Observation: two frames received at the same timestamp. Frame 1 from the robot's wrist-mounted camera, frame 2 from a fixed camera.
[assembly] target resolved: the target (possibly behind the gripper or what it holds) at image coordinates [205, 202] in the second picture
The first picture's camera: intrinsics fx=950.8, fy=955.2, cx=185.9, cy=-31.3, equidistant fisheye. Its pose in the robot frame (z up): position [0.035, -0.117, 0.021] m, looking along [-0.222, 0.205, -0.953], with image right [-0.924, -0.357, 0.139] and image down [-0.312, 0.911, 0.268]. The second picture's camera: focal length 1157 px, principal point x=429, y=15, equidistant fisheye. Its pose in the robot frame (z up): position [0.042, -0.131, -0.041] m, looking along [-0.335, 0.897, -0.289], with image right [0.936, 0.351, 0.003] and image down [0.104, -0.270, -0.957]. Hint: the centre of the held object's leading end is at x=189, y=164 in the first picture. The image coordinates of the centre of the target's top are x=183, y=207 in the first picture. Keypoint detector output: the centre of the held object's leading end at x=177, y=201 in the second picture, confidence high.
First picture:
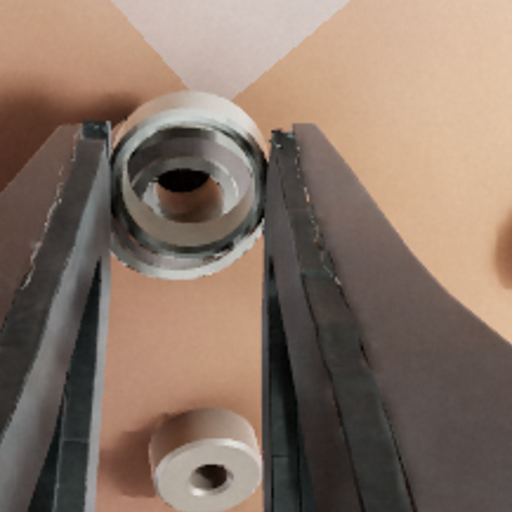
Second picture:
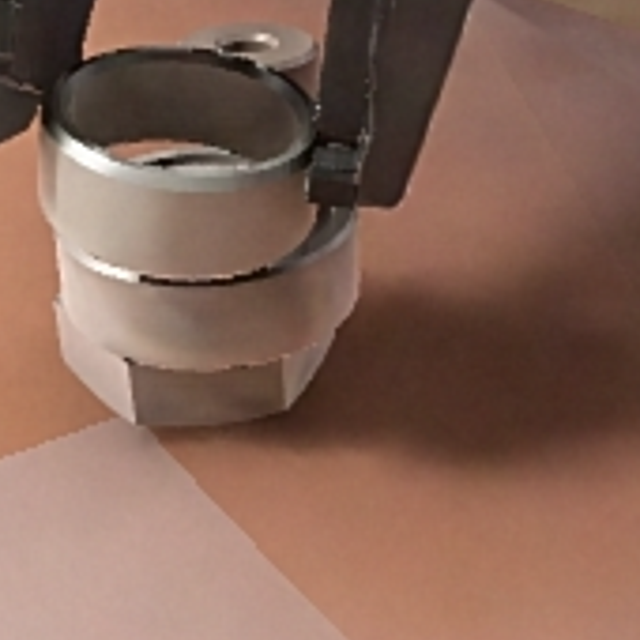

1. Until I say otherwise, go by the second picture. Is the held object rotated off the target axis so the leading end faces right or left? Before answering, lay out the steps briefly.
Leading end at x=177, y=201
10 mm back along its center line: x=189, y=60
If it were straight, that would be at x=165, y=51
The difference has a component of 23.8 px right
At about 16.68 px/mm, that's 23.8 / 16.68 = 1.4 mm
Its rear end leans asin(1.4 / 10) = 8° that way, so its leading end points left
Answer: left
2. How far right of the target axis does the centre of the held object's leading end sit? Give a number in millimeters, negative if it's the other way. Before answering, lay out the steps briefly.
Leading end at x=177, y=201, target at x=205, y=202
Gap along the axis ≈ 3.8 mm
Pushed straight on, it lands at x=182, y=254
Its miss has a component of 27.3 px left
Scale that way ≈ 14.77 px/mm
Offset = 27.3 / 14.77 = 1.8 mm
Answer: -1.8
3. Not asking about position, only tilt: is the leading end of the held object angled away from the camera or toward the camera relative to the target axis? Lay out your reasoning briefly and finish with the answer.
If it were straight, the held object would be seen about 64° from end-on
It's seen about 57° from end-on
Its rear end leans 64 - 57 = 7° toward the camera, so its leading end points away from the camera
Answer: away
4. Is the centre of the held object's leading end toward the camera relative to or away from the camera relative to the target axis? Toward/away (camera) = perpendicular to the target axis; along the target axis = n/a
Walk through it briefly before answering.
The second picture: leading end at x=177, y=201, target at x=205, y=202
The first picture: leading end at x=189, y=164, target at x=183, y=207
Let g be the gap along the axis, d the offset away from the second picture's camera, and s the offset to the right in the second picture
s ≈ -1.8 mm
In the second picture it looks 0.2 mm out along the axis: 0.9 g + 0.43 d + 0.01 s = 0.2
In the first picture it looks -4.4 mm out along the axis: 0.51 g + 0.86 d - 0.01 s = -4.4
Solving: g = 3.8 mm, d = -7.4 mm
Answer: toward
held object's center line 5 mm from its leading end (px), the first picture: x=188, y=182
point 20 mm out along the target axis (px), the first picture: x=210, y=305
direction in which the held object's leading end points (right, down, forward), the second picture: [-0.17, 0.91, 0.38]
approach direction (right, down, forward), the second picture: [0.00, 0.96, 0.29]
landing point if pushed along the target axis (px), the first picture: x=185, y=149
